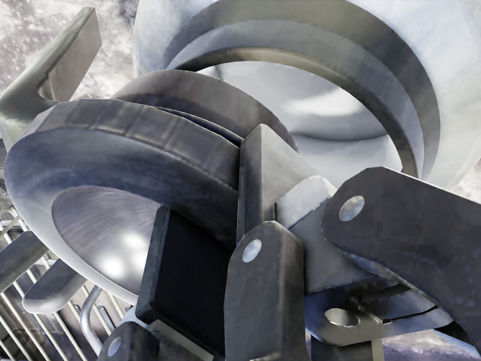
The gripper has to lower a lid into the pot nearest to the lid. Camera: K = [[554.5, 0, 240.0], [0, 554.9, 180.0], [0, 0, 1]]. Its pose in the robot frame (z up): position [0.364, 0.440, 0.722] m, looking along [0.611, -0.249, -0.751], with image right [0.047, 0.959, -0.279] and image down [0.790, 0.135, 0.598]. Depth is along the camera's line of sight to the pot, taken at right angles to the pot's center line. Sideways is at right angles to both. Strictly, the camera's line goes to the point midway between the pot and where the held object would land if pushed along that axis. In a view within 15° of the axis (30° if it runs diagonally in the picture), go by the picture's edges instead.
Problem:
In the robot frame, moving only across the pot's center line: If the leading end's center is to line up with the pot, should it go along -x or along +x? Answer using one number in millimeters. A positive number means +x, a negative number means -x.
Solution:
18.7
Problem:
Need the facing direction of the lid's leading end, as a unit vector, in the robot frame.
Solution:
[-0.21, 0.09, -0.97]
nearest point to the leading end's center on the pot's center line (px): (259, 202)
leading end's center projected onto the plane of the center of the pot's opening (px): (216, 133)
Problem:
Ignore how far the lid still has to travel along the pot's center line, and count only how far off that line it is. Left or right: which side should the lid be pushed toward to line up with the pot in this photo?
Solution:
right
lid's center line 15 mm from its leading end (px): (188, 184)
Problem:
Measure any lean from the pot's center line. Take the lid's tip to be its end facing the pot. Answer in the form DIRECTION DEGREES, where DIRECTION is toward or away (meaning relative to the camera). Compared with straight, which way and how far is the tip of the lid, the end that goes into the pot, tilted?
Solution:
toward 13
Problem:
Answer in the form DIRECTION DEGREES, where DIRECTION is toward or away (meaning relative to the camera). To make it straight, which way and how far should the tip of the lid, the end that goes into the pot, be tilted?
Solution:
away 13
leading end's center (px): (207, 149)
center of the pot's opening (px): (266, 184)
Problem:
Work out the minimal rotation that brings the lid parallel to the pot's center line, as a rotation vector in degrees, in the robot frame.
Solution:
[-5, -12, 0]
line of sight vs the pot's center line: 41°
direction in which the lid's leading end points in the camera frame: [0.34, -0.74, 0.58]
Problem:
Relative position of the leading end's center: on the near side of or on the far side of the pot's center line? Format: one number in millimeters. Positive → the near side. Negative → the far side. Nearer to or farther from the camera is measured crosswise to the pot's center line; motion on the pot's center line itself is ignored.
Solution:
10.6
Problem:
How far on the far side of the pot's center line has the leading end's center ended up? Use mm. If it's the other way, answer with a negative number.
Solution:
-10.6
